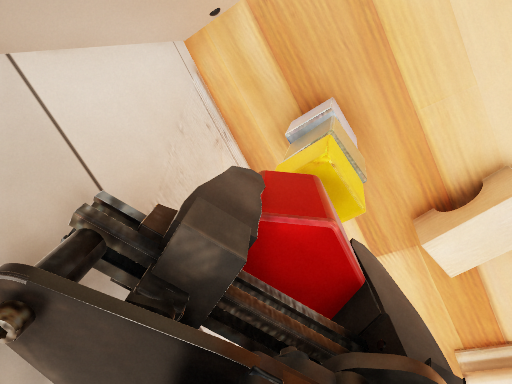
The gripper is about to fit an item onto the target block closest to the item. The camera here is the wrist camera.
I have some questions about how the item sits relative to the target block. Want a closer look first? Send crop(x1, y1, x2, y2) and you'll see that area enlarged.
crop(150, 140, 380, 370)
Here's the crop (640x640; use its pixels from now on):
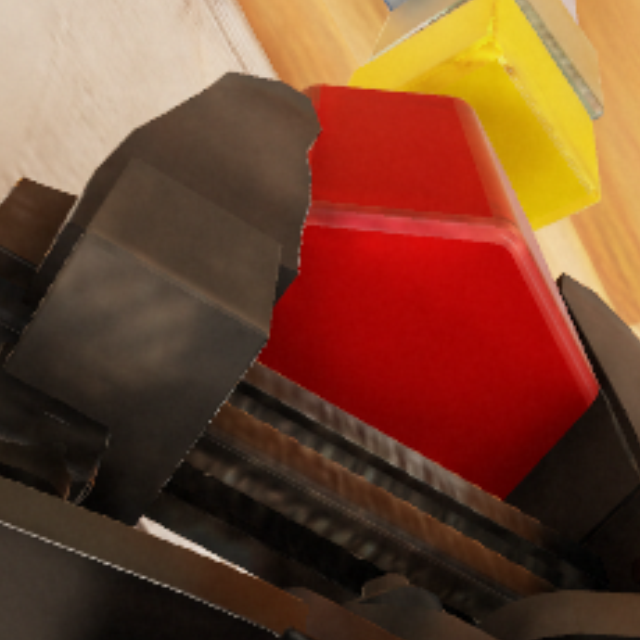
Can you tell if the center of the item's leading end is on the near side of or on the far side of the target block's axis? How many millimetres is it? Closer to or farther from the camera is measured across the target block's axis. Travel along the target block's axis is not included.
5.7 mm to the far side
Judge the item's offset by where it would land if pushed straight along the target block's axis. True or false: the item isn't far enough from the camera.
False
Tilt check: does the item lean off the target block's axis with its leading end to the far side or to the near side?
far side
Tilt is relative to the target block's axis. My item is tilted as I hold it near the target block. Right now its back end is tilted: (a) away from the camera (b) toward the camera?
b
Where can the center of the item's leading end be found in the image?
(373, 218)
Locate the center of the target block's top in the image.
(457, 172)
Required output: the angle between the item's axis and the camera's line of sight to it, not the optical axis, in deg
24
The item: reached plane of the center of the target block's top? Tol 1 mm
no
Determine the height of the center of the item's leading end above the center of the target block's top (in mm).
8.5
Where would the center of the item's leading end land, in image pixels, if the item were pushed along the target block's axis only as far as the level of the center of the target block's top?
(382, 189)
